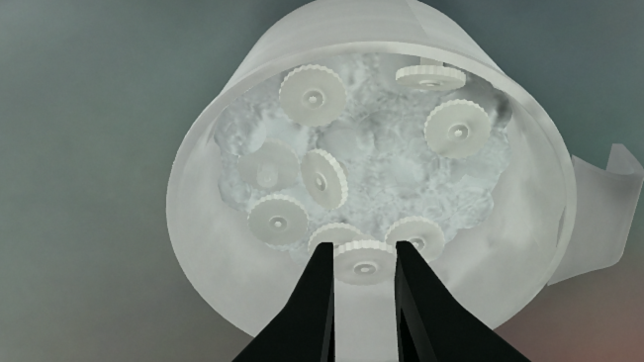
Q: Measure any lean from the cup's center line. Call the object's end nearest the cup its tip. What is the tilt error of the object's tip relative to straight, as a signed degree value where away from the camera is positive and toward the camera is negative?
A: -16.3°
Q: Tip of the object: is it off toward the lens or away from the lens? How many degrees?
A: Toward the lens, 16.3°
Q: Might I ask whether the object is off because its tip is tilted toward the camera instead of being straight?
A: Yes
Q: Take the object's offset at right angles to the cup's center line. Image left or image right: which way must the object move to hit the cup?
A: Image right
